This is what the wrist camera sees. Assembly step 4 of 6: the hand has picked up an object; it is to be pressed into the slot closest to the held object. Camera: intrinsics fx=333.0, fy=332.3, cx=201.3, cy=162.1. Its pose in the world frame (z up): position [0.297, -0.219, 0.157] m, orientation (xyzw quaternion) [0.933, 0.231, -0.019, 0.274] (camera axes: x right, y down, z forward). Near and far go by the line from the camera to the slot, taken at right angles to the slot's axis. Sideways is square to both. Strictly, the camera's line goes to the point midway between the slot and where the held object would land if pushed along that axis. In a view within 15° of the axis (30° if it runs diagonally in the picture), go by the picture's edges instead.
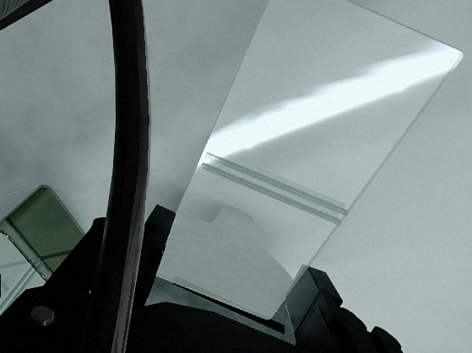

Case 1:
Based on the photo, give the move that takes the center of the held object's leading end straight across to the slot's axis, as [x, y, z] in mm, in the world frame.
[12.1, 0.0, -5.9]
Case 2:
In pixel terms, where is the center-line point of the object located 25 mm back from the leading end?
(235,251)
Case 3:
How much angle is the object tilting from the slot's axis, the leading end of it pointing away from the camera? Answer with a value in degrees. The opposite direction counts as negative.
-3
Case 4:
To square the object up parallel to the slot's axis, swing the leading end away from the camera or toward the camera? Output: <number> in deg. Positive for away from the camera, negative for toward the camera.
+3
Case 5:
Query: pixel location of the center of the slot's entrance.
(229,305)
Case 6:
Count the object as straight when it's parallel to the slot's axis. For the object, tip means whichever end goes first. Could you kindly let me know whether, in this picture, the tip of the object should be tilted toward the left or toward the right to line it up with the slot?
The tip should be tilted toward the left.
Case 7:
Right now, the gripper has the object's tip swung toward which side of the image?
Right
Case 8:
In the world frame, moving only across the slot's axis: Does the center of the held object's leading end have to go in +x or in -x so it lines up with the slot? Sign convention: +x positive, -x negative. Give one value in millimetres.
+12.1
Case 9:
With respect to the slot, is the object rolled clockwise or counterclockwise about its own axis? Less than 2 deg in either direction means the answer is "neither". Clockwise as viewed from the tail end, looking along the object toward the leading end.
neither
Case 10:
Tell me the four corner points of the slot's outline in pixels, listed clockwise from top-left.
(174,275), (284,325), (284,334), (172,283)
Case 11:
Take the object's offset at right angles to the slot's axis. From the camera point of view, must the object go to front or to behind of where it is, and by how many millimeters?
To behind, 10.7 mm
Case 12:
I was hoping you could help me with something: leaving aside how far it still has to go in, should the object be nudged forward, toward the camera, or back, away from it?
back
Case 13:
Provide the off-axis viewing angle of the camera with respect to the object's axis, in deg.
45
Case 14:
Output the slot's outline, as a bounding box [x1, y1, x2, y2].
[172, 275, 284, 334]
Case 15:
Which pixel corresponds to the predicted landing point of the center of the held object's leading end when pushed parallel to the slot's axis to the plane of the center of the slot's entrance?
(202,305)
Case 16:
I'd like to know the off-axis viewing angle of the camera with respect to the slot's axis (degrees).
43
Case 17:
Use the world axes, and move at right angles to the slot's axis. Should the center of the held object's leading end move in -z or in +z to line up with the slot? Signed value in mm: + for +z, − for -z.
-5.9
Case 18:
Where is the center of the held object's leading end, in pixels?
(210,296)
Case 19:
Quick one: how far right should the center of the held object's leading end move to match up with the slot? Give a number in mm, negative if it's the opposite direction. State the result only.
+8.2
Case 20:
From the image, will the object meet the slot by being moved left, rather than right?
No
